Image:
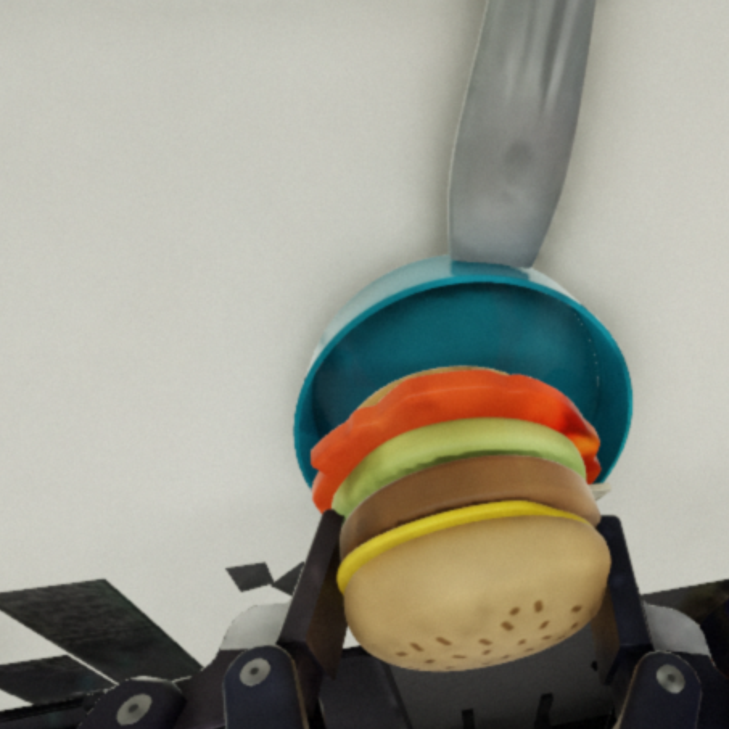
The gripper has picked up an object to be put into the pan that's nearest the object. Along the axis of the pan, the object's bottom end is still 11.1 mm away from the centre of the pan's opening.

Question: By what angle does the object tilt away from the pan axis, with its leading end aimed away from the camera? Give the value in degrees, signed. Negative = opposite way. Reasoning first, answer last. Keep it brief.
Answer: Leading end at (447, 437)
50 mm back along its center line: (479, 597)
If it were straight, that would be at (475, 575)
The difference has a component of 28.3 px away from the camera
At about 2.28 px/mm, that's 28.3 / 2.28 = 12.4 mm
Its back end leans asin(12.4 / 50) = 14° that way, so its leading end points towards the camera
Final answer: -14

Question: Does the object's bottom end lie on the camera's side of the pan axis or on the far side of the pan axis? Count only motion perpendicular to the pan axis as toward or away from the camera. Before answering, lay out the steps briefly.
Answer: Leading end at (447, 437), pan at (473, 452)
Gap along the axis ≈ 11.1 mm
Pushed straight in, it lands at (443, 416)
Its miss has a component of 42.1 px towards the camera
Scale that way ≈ 2.41 px/mm
Offset = 42.1 / 2.41 = 17.5 mm
Final answer: Camera's side
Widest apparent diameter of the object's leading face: 201 px
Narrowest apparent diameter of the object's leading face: 124 px
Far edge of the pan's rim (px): (492, 547)
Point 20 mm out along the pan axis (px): (483, 493)
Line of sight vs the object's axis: 53 deg
